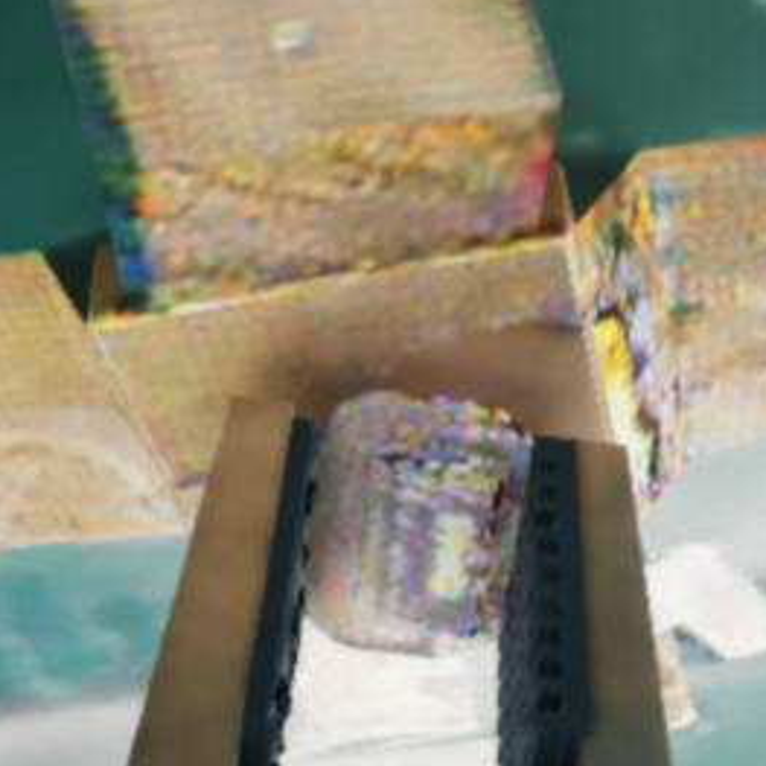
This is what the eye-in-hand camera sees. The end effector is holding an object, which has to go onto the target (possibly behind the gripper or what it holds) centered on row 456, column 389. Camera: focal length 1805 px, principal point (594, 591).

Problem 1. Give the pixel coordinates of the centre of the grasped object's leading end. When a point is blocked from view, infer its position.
(417, 528)
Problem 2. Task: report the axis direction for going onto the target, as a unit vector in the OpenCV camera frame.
[-0.10, -0.77, 0.63]
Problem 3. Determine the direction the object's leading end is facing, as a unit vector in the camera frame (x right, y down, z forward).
[-0.06, -0.53, 0.84]
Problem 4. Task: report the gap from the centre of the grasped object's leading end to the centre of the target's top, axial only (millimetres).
10.0
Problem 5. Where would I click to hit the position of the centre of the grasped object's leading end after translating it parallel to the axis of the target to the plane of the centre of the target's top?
(413, 452)
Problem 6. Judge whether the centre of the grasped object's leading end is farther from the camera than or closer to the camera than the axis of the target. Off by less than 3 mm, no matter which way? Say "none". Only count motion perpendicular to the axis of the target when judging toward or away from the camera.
none
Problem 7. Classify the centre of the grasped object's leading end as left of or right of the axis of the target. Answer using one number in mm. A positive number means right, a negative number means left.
+2.4
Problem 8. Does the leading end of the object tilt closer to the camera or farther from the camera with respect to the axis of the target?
farther
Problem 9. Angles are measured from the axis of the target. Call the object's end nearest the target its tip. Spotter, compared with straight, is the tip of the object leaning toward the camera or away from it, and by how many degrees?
Away from the camera, 19°
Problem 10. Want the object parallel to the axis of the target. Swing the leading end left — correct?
yes
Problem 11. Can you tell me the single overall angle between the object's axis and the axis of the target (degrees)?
19
